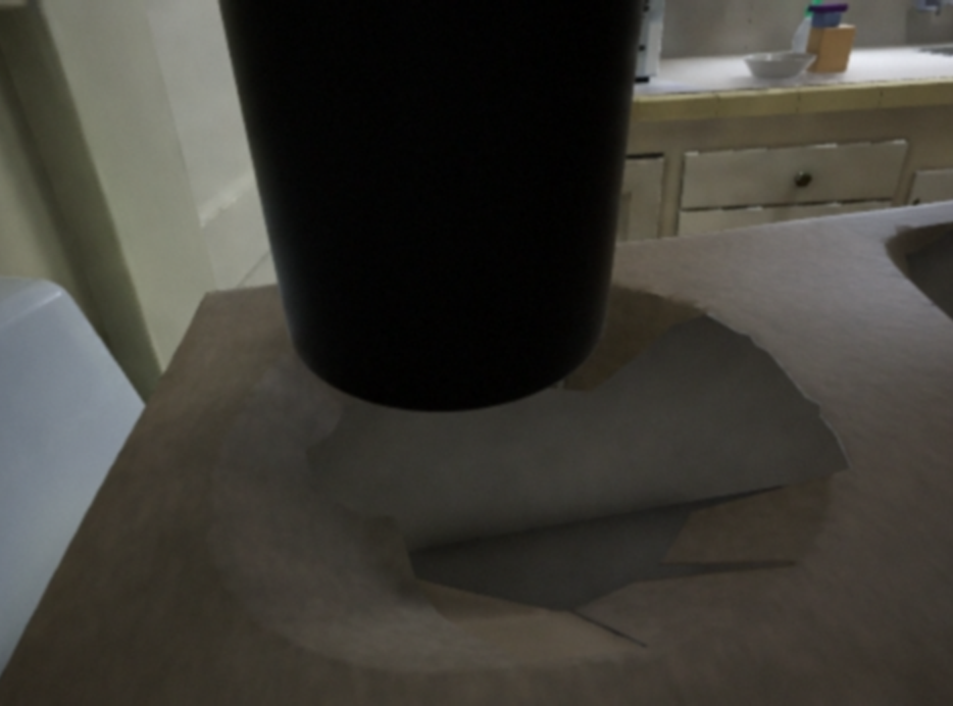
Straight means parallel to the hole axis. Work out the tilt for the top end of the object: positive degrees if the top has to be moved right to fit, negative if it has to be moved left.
-3°
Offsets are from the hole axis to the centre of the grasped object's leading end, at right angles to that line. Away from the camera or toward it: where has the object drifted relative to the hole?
Away from it
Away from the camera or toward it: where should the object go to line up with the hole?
Toward it
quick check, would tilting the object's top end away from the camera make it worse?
no
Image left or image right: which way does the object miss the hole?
Image left
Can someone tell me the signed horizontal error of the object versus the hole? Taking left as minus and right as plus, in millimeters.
-7.1 mm
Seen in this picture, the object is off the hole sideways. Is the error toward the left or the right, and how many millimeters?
Toward the left, 7.1 mm
